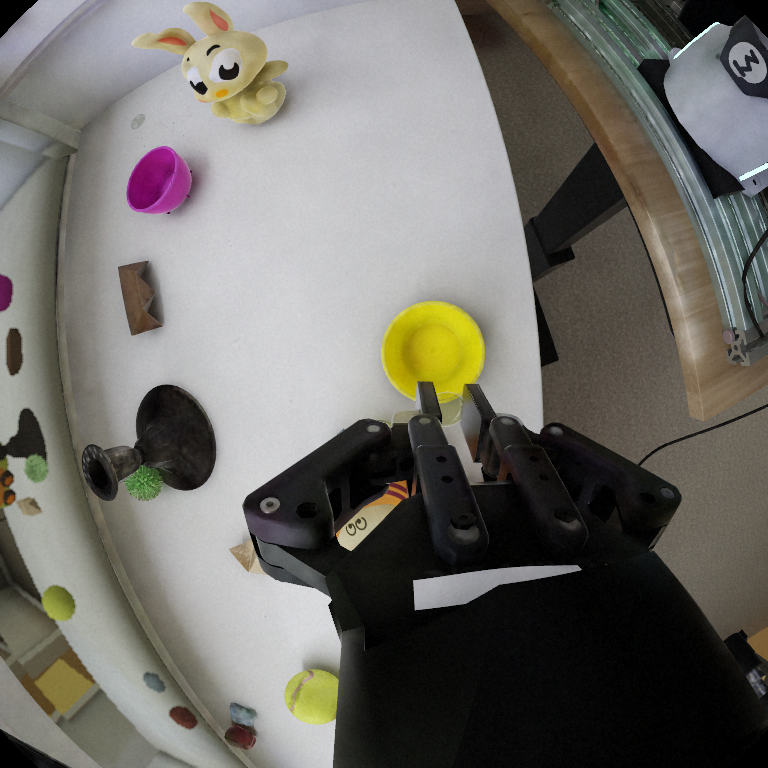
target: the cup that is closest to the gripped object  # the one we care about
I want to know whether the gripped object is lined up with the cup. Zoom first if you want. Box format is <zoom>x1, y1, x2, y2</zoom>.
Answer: <zoom>320, 250, 600, 530</zoom>
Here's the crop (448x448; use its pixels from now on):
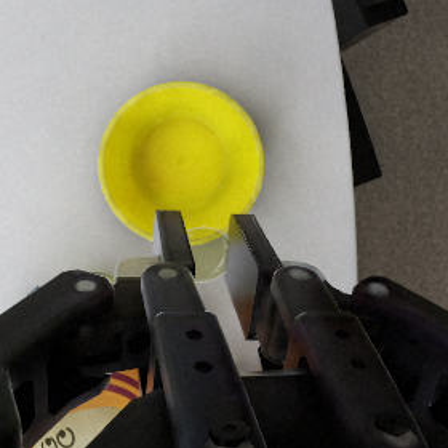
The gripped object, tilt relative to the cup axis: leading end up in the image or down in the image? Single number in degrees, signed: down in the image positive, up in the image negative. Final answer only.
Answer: -24
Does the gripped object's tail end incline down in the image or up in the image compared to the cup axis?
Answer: down
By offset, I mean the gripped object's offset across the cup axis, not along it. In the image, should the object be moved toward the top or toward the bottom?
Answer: Top
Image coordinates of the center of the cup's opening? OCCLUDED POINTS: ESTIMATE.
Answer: (181, 164)
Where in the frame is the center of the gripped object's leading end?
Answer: (199, 250)
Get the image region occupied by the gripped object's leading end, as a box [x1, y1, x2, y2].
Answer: [168, 224, 230, 275]
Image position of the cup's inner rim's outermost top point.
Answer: (181, 86)
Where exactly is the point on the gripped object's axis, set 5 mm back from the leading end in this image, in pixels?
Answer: (201, 260)
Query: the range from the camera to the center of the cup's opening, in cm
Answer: 19.9 cm
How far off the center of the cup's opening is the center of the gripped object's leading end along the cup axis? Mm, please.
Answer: Can't tell exactly when looking along the axis: about 15 to 36 mm. A side view would settle it.
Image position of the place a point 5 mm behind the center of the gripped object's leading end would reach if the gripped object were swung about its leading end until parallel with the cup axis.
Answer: (200, 254)
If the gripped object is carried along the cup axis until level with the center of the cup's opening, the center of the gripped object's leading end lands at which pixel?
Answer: (197, 236)
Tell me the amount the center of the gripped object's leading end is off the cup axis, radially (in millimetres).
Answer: 26.0 mm
